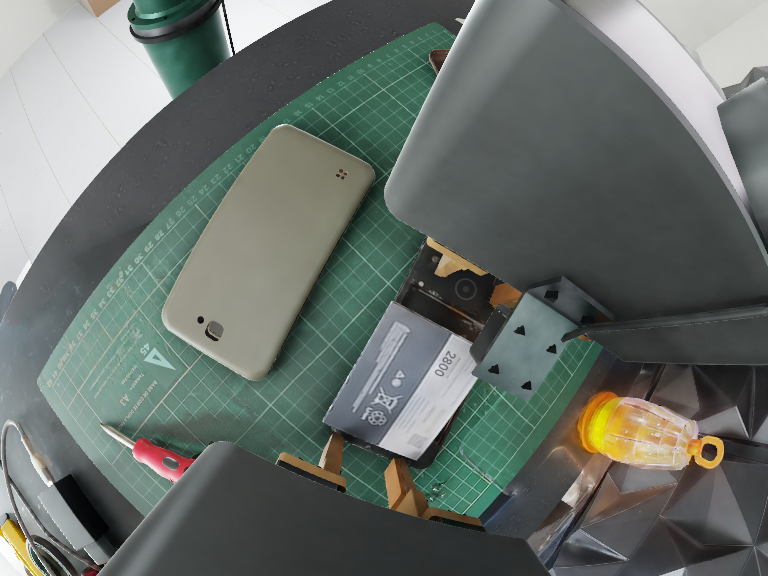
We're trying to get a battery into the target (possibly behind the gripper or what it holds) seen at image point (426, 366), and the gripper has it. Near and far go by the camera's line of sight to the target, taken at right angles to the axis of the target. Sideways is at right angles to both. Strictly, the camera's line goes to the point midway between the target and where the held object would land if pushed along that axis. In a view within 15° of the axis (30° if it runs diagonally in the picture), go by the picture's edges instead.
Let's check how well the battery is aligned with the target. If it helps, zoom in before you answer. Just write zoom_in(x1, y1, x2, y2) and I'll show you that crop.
zoom_in(240, 130, 620, 510)
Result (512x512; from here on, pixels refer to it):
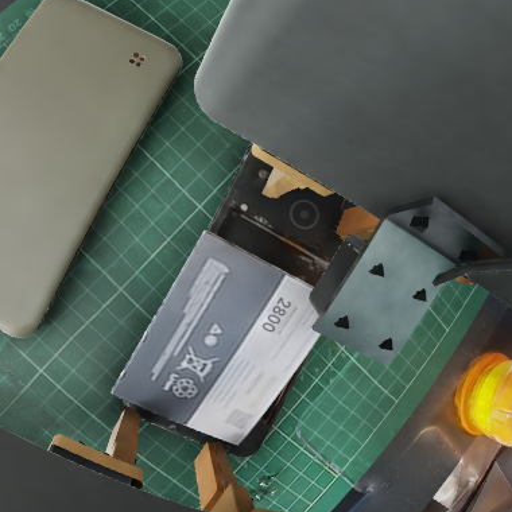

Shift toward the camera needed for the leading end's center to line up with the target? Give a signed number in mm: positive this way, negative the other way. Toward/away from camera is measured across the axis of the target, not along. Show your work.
Leading end at (223, 349), target at (251, 318)
Gap along the axis ≈ 18.1 mm
Pushed straight in, it lands at (212, 341)
Its miss has a component of 23.9 px toward the camera
Scale that way ≈ 2.21 px/mm
Offset = 23.9 / 2.21 = 10.8 mm
=> -10.8

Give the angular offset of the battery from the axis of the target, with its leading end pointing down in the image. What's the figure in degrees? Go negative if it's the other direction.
-20

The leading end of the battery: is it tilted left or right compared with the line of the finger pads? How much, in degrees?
Unclear from this view: probably between 27 deg left and 7 deg right. I'd look again from closer, or from another side.

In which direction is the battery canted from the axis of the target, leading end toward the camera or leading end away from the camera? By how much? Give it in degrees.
1 deg away
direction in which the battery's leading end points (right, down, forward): [0.00, -0.18, 0.98]
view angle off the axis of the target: 20 deg
